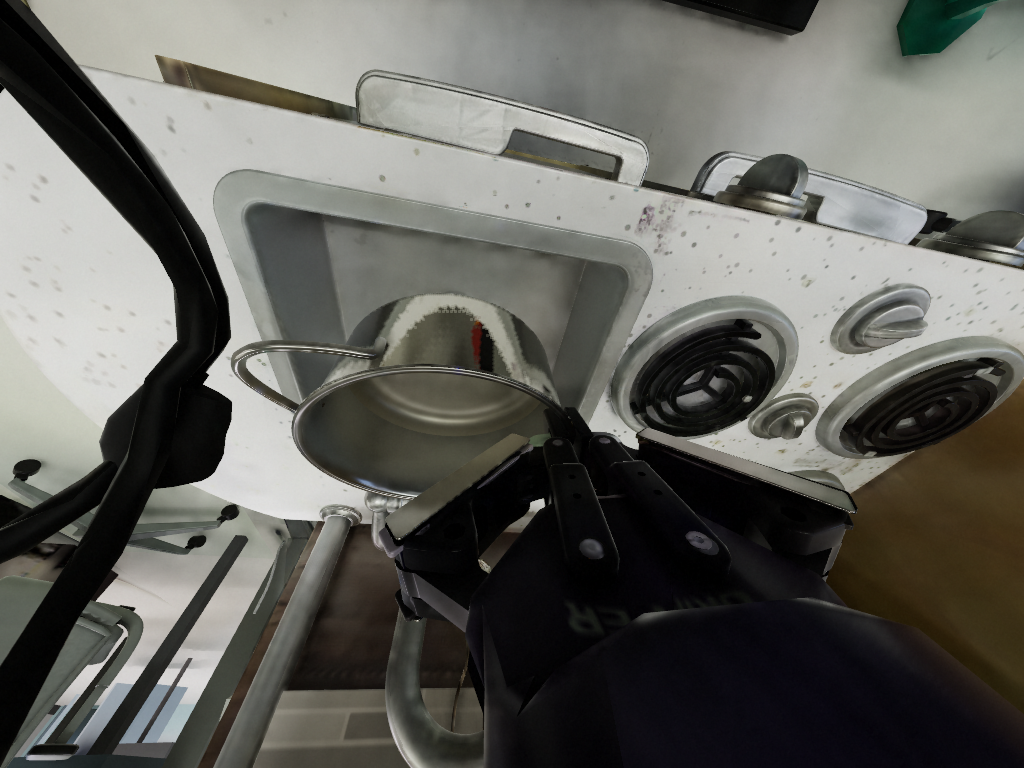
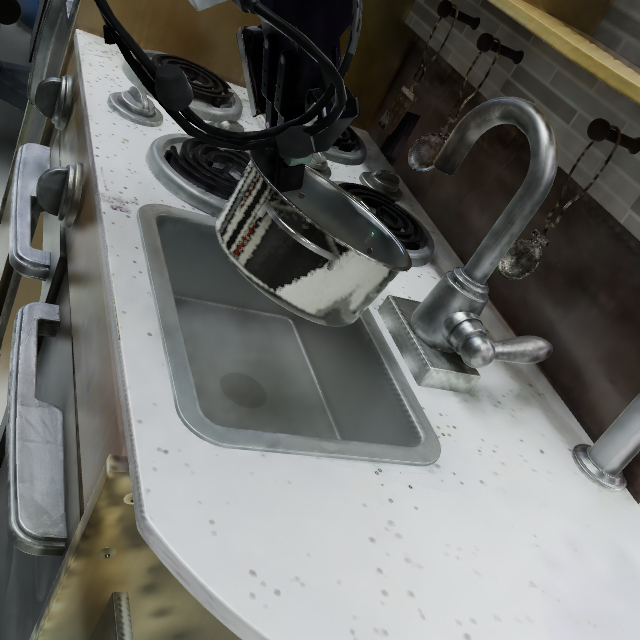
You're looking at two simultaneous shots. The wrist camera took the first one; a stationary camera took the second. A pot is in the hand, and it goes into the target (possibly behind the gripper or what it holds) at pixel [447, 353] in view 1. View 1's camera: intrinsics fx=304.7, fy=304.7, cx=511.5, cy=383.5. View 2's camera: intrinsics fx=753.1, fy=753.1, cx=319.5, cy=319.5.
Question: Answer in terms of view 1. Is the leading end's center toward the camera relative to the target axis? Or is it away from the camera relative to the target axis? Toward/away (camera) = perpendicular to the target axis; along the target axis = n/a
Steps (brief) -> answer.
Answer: View 1: leading end at (452, 366), target at (447, 353)
View 2: leading end at (282, 276), target at (280, 320)
Let g be the gap along the axis, d the offset away from view 1's camera, and s the offset to the right in view 1
s ≈ 5.7 mm
In view 1 it looks 7.3 mm out along the axis: 0.55 g + 0.83 d - 0.02 s = 7.3
In view 2 it looks 27.1 mm out along the axis: 0.86 g + 0.2 d + 0.47 s = 27.1
Solving: g = 31.1 mm, d = -11.7 mm
=> Toward
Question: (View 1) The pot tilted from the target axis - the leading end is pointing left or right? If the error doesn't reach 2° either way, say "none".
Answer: Left
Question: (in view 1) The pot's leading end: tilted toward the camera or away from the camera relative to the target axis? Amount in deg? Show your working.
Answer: If it were straight, the pot would be seen about 36° from end-on
It's seen about 47° from end-on
Its tail end leans 47 - 36 = 11° away from the camera, so its leading end points toward the camera
=> Toward, 11°
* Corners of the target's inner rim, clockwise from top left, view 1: (234, 197), (637, 268), (566, 440), (306, 415)
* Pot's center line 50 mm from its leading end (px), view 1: (445, 436)
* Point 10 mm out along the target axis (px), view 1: (445, 360)
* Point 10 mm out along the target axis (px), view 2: (286, 309)
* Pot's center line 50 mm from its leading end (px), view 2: (323, 219)
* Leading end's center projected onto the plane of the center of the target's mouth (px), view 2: (264, 310)
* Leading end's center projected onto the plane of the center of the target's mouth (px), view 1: (458, 341)
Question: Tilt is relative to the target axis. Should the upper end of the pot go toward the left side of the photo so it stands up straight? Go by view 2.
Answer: Yes
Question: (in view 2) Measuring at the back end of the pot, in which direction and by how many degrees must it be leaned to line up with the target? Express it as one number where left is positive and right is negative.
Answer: +8°
